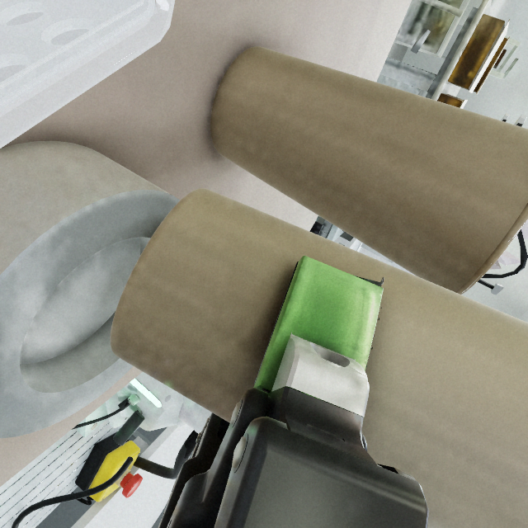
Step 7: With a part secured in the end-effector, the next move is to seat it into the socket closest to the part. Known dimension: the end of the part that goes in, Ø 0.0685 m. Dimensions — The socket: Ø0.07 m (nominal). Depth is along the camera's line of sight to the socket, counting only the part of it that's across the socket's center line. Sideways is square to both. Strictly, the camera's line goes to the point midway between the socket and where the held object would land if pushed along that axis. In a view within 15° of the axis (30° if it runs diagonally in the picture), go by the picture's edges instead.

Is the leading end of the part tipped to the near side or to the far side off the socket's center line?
Near side

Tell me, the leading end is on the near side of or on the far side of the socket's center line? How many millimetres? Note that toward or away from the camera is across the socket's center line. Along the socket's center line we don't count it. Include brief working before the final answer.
Leading end at (161, 269), socket at (109, 315)
Gap along the axis ≈ 14.3 mm
Pushed straight in, it lands at (132, 250)
Its miss has a component of 23.0 px to the near side
Scale that way ≈ 1.43 px/mm
Offset = 23.0 / 1.43 = 16.1 mm
So: 16.1 mm to the near side

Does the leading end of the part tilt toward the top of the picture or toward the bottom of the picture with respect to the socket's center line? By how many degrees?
9° down

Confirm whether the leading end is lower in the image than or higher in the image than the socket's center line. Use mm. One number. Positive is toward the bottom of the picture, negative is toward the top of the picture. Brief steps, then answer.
Leading end at (161, 269), socket at (109, 315)
Gap along the axis ≈ 14.3 mm
Pushed straight in, it lands at (132, 250)
Its miss has a component of 66.9 px toward the top of the picture
Scale that way ≈ 2.7 px/mm
Offset = 66.9 / 2.7 = 24.8 mm
So: -24.8

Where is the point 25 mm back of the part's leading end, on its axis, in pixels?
(223, 299)
